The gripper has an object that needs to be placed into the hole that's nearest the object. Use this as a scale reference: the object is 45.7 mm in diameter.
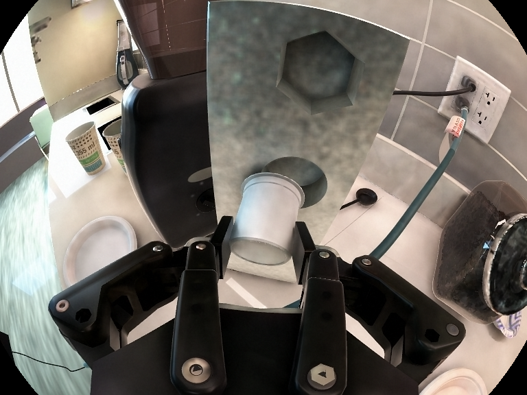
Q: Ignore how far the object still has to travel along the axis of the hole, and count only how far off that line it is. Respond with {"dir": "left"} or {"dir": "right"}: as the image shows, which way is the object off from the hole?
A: {"dir": "left"}

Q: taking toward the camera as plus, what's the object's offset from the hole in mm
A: -10.9 mm

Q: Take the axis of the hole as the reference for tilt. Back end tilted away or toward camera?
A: away

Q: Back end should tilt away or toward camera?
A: toward
